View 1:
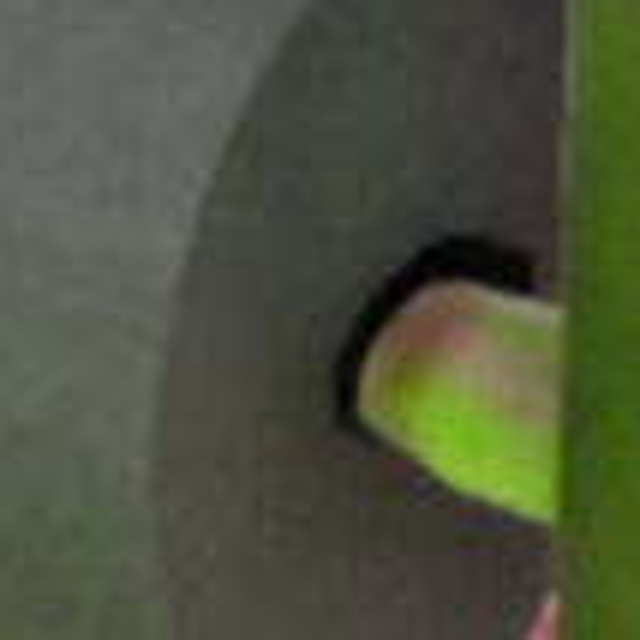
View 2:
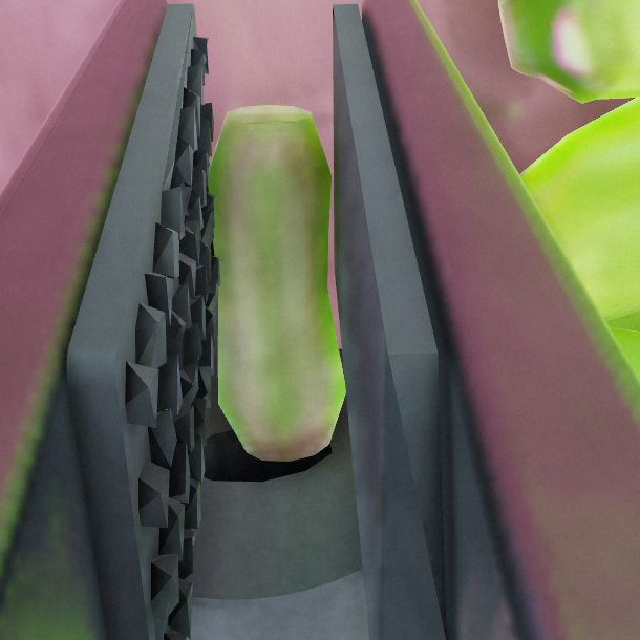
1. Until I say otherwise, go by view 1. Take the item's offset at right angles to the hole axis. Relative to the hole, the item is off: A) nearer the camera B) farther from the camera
A
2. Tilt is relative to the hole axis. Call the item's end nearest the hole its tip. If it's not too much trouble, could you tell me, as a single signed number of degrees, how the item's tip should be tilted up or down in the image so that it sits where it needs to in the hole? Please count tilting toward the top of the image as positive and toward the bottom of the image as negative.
-6°
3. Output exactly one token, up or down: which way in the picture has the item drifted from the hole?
down
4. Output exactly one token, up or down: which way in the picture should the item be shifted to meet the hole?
up
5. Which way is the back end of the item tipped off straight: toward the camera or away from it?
The back end is tipped away from the camera.
